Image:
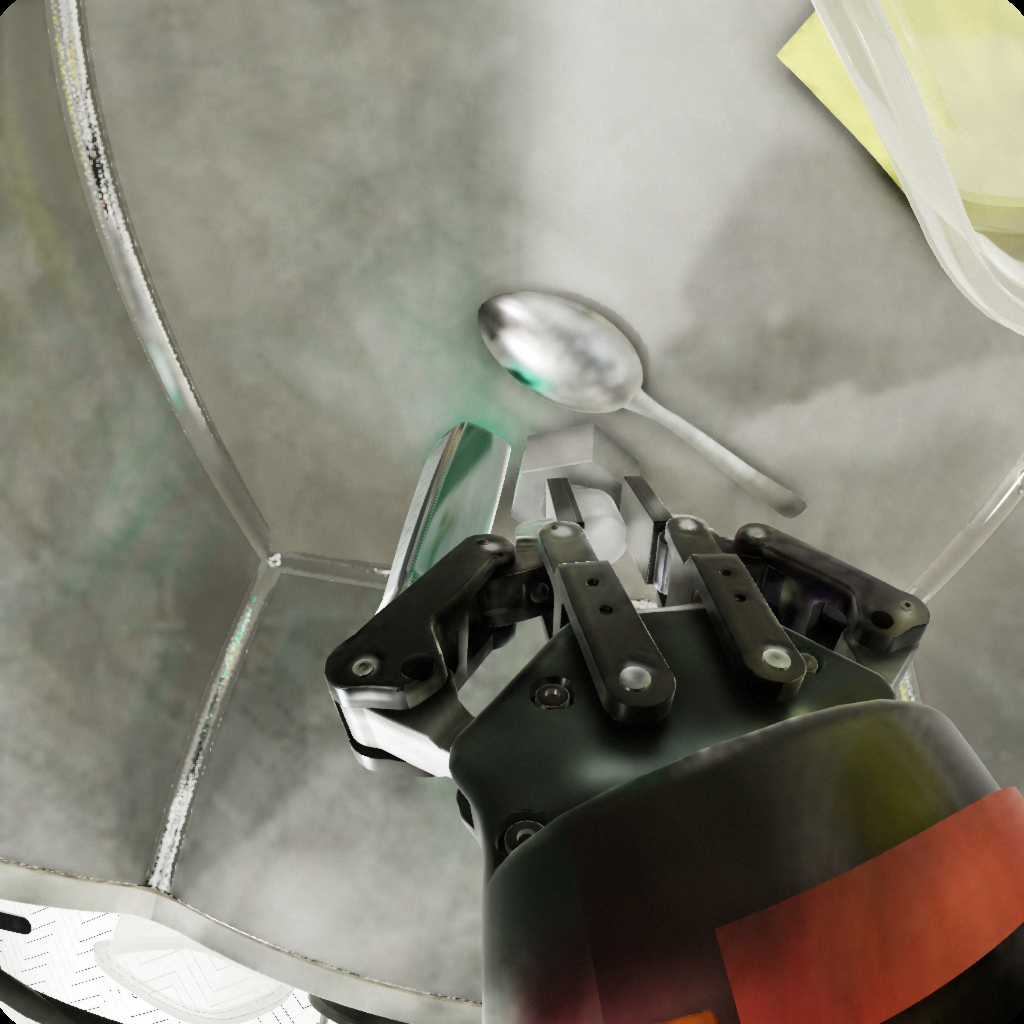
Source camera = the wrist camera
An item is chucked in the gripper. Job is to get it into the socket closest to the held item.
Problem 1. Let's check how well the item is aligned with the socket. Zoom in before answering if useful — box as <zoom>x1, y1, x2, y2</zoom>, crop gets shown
<zoom>530, 440, 680, 590</zoom>
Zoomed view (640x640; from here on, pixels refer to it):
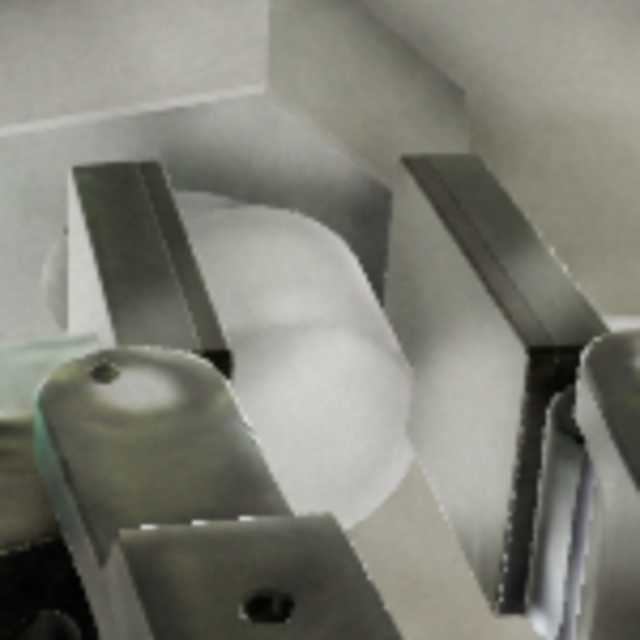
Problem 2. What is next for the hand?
Tilt the item's tail end 14 degrees left and 17 degrees away from the camera, pivoting on its leading end. Move the item 4.8 mm left and 1.4 mm away from the camera. Then slide it straight in.
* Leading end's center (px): [238, 323]
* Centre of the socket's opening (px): [186, 292]
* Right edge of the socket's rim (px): [330, 302]
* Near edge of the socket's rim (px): [191, 191]
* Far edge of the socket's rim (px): [181, 382]
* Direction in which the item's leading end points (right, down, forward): [-0.09, -0.53, 0.85]
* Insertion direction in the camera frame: [0.14, -0.76, 0.64]
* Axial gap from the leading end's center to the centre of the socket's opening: 4.4 mm
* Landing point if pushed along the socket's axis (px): [240, 285]
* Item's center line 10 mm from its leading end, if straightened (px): [232, 413]
